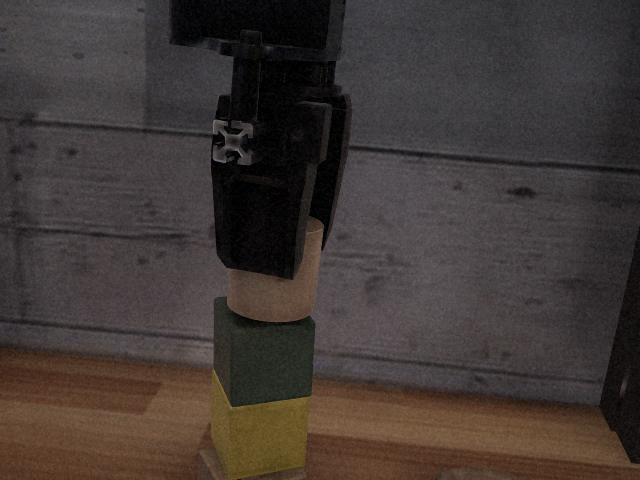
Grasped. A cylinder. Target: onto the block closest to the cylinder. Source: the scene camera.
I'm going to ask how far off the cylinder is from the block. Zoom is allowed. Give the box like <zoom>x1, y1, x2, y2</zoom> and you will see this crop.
<zoom>180, 210, 410, 440</zoom>
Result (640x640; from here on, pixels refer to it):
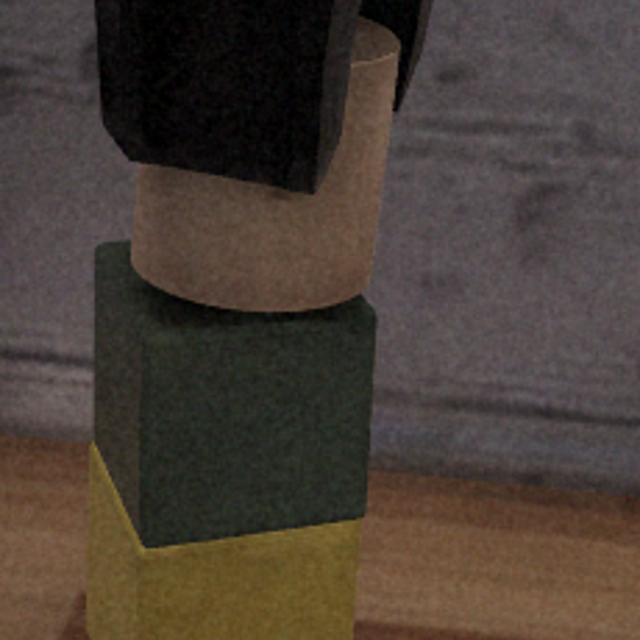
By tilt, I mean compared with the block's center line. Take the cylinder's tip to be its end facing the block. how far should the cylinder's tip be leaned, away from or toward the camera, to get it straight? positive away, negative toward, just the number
+3°
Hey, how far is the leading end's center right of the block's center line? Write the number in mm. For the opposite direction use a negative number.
2.2
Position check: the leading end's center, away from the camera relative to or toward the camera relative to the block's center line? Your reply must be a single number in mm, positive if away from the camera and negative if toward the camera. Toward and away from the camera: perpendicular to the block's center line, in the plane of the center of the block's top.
-5.0
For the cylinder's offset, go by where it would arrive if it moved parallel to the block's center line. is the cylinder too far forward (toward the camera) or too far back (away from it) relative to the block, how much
too far forward, 5.0 mm
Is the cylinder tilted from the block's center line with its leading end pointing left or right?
left
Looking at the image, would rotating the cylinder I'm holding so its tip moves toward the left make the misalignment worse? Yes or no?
Yes
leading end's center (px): (251, 264)
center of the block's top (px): (232, 273)
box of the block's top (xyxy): [92, 220, 380, 334]
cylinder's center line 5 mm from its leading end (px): (255, 224)
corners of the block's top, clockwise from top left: (92, 238), (310, 220), (380, 310), (143, 334)
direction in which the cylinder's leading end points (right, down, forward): [-0.11, 0.96, 0.27]
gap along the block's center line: 3.6 mm
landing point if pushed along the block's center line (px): (250, 292)
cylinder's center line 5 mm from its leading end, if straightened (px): (253, 224)
